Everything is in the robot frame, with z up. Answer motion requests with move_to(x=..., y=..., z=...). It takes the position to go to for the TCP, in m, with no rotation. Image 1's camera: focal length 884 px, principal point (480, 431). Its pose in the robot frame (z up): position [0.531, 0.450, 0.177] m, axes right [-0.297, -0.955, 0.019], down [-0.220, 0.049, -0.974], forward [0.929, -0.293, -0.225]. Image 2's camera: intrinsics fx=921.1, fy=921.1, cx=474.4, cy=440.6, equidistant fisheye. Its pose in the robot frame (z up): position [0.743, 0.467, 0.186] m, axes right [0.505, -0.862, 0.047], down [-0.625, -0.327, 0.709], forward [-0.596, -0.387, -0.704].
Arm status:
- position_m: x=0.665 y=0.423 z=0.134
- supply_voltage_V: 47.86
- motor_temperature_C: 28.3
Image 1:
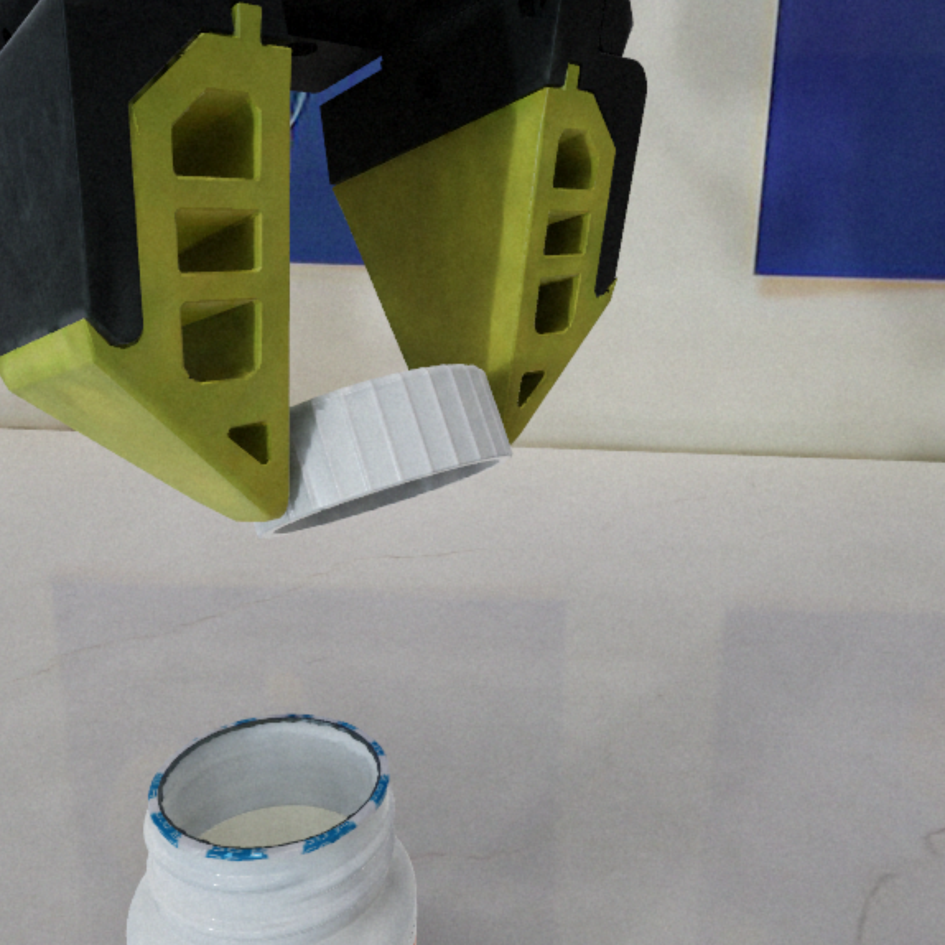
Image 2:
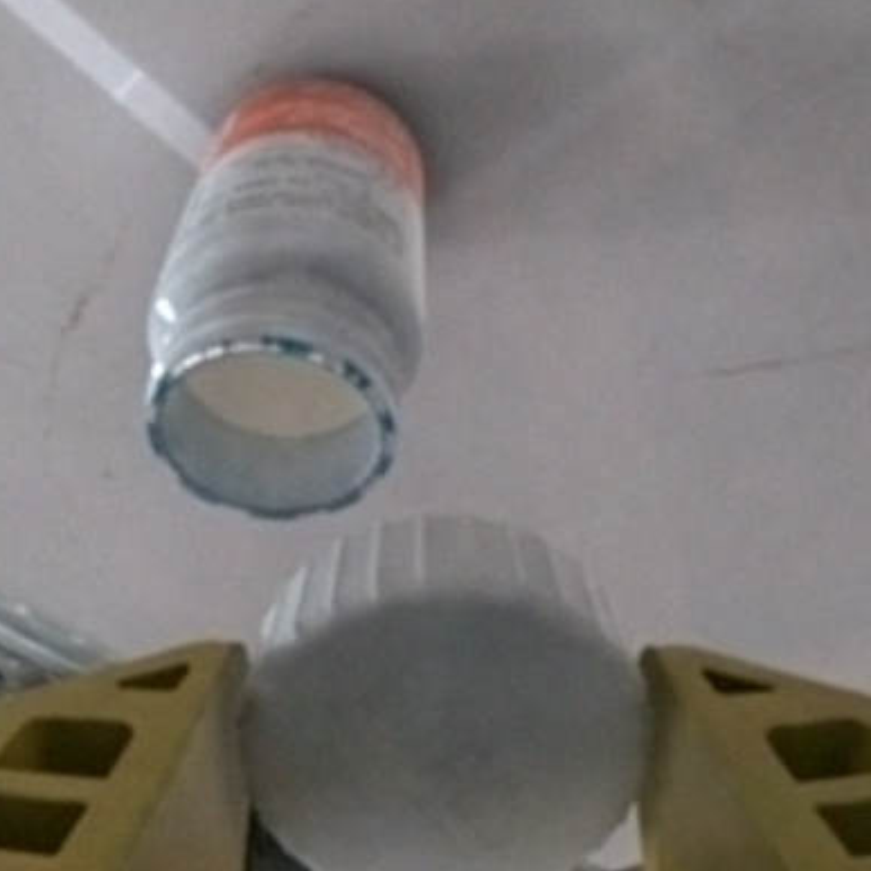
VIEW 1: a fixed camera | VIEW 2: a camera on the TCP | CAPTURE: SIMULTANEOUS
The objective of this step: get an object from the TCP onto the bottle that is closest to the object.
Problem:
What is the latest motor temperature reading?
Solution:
28.3 C
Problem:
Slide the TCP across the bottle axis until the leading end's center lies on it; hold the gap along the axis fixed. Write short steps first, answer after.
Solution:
Now at x=0.665 y=0.423 z=0.134
Move by x=-0.011 y=0.020 z=0.000
x: 0.665 - 0.011 = 0.654
y: 0.423 + 0.020 = 0.443
z: 0.134 + 0.000 = 0.134
Final answer: move_to(x=0.654, y=0.443, z=0.134)
